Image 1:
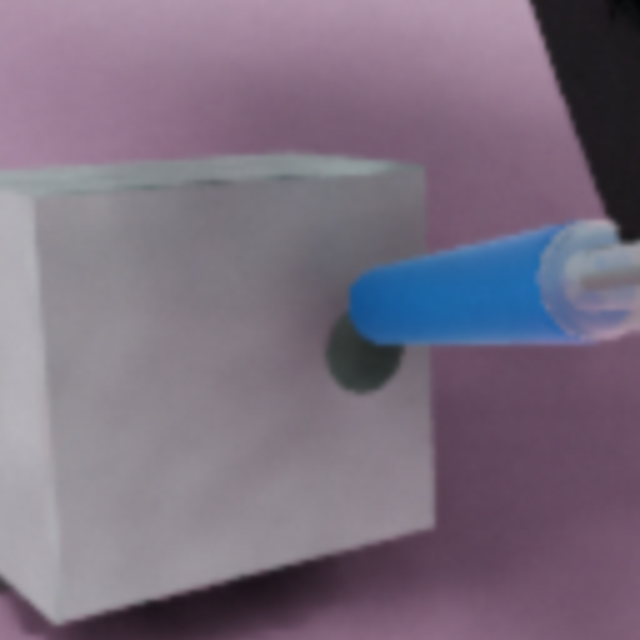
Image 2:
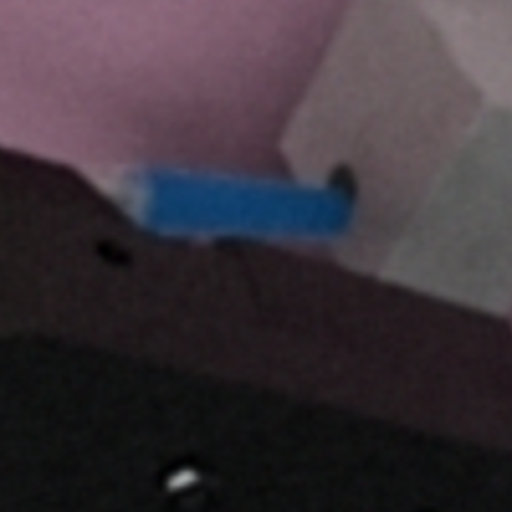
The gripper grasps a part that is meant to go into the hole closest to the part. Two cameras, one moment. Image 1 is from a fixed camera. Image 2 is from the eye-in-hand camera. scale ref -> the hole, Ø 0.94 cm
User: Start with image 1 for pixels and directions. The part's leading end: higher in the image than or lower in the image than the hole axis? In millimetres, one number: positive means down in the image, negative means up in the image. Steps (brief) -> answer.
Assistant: Leading end at (381, 305), hole at (365, 348)
Gap along the axis ≈ 2.4 mm
Pushed straight in, it lands at (369, 302)
Its miss has a component of 45.3 px up in the image
Scale that way ≈ 9.75 px/mm
Offset = 45.3 / 9.75 = 4.6 mm
So: -4.6
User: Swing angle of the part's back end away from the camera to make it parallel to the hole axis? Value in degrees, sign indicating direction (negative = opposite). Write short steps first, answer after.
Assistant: Leading end at (381, 305)
30 mm back along its center line: (520, 289)
If it were straight, that would be at (571, 353)
The difference has a component of 59.5 px toward the camera
At about 9.25 px/mm, that's 59.5 / 9.25 = 6.4 mm
Its back end leans asin(6.4 / 30) = 12° that way, so its leading end points away from the camera
So: 12
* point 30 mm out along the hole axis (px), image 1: (548, 403)
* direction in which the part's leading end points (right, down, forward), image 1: [-0.46, 0.04, 0.89]
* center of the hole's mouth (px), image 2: (340, 192)
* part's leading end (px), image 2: (336, 214)
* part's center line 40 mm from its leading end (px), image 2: (139, 199)
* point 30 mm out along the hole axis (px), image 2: (172, 175)
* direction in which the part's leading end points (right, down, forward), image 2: [0.68, 0.10, 0.72]
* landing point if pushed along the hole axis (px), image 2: (349, 215)
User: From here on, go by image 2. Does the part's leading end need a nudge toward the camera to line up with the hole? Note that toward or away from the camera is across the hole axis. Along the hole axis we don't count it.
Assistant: no
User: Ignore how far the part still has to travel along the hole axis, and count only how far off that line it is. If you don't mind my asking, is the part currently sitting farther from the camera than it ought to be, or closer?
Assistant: closer
